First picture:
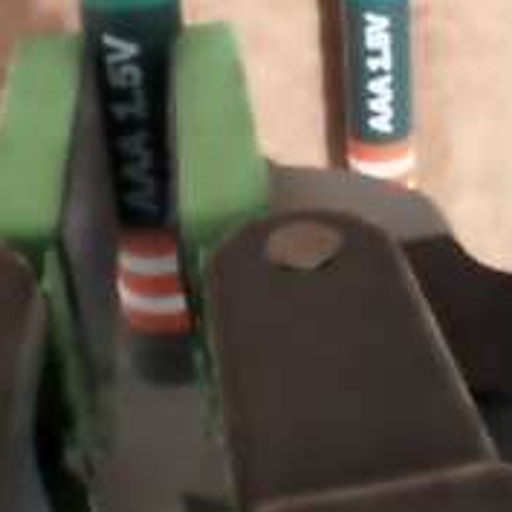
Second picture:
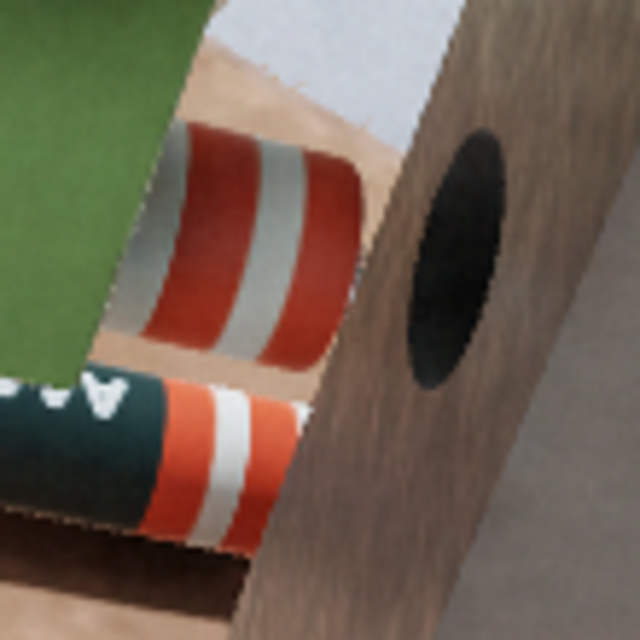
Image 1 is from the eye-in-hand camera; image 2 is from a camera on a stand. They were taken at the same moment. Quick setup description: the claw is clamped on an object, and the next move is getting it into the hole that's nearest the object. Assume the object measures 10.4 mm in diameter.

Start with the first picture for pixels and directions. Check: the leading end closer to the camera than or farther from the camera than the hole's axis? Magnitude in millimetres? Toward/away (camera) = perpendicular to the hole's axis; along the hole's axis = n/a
Farther, 2 mm

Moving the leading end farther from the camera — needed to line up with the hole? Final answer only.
No

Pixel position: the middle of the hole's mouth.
[175, 349]

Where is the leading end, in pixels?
[169, 311]

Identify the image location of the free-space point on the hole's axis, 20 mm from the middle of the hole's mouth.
[156, 213]

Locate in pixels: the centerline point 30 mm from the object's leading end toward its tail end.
[139, 85]

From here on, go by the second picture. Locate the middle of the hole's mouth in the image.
[454, 258]

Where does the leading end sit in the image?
[353, 272]

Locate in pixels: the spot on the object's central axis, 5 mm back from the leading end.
[252, 249]

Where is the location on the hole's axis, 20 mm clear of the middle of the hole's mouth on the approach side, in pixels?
[47, 161]

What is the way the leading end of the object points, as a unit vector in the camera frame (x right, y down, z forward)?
[0.89, 0.22, 0.40]

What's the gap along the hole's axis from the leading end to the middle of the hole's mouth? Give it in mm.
4 mm

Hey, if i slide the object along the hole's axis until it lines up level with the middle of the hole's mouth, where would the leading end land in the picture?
[441, 292]

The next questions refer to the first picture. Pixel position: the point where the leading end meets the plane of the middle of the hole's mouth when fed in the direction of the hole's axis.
[173, 339]
